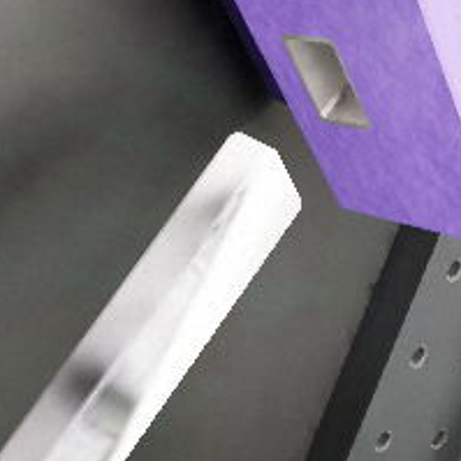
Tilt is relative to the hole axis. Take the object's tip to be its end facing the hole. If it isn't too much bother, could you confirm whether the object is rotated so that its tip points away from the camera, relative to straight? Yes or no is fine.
No
